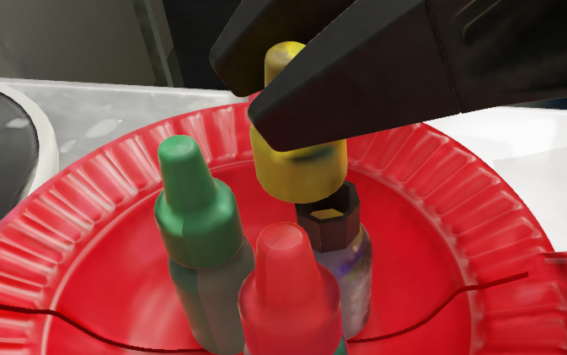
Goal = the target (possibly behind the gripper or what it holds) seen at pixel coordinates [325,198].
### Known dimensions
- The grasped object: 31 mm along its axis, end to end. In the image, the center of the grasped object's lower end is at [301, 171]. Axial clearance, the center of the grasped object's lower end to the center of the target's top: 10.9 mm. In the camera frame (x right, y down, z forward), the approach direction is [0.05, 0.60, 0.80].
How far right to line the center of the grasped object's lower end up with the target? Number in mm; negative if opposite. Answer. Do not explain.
5.2
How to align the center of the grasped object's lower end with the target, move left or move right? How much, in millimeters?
right, 5.2 mm
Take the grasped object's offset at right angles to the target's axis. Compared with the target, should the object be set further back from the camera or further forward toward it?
Further back
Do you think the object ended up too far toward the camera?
Yes
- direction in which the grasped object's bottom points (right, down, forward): [0.05, 0.60, 0.80]
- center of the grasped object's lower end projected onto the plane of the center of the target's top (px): [304, 204]
